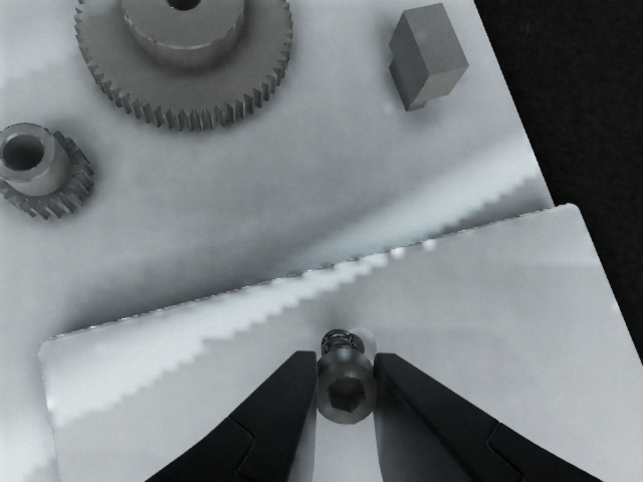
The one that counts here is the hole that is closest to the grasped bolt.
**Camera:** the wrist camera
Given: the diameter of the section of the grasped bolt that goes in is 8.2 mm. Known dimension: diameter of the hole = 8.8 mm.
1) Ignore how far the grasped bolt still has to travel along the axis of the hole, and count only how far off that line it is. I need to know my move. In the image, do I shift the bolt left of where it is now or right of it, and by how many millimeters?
Right of it, 6.7 mm
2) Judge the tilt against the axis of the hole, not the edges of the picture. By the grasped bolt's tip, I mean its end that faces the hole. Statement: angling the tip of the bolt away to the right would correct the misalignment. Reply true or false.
false
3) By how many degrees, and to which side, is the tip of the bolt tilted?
6° to the right
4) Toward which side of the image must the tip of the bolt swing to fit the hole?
Left
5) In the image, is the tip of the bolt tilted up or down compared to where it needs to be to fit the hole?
up
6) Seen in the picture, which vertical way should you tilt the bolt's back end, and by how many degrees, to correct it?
Up, 22°
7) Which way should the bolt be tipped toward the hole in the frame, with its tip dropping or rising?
dropping
